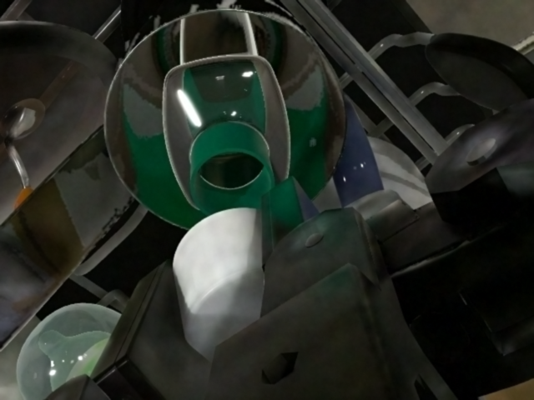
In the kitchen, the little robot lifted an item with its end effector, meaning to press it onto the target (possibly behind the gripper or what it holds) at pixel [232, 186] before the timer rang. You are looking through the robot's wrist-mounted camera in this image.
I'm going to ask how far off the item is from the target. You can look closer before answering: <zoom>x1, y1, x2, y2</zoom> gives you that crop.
<zoom>70, 50, 390, 370</zoom>
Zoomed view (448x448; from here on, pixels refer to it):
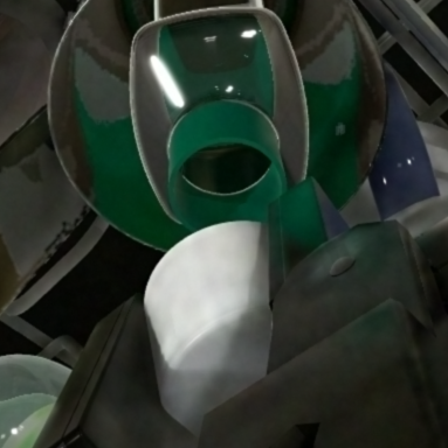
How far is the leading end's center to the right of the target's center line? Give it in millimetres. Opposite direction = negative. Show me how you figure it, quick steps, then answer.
Leading end at (233,296), target at (228,191)
Gap along the axis ≈ 34.8 mm
Pushed straight on, it lands at (224,175)
Its miss has a component of 2.6 px to the left
Scale that way ≈ 5.93 px/mm
Offset = 2.6 / 5.93 = 0.4 mm
Final answer: -0.4
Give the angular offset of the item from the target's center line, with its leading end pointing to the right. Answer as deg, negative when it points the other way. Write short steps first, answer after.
Leading end at (233,296)
10 mm back along its center line: (248,344)
If it were straight, that would be at (236,344)
The difference has a component of 12.0 px to the right
At about 8.24 px/mm, that's 12.0 / 8.24 = 1.5 mm
Its back end leans asin(1.5 / 10) = 9° that way, so its leading end points to the left
Final answer: -9
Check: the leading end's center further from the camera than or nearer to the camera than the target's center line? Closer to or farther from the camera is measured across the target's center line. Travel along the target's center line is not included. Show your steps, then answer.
Leading end at (233,296), target at (228,191)
Gap along the axis ≈ 34.8 mm
Pushed straight on, it lands at (224,175)
Its miss has a component of 16.2 px nearer to the camera
Scale that way ≈ 5.23 px/mm
Offset = 16.2 / 5.23 = 3.1 mm
Final answer: nearer
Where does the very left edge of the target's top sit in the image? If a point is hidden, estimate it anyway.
(167,196)
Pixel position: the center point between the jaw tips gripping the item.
(252,319)
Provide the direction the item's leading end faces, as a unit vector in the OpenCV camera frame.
[-0.23, -0.50, 0.84]
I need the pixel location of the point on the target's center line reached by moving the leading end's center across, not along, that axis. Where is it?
(238,314)
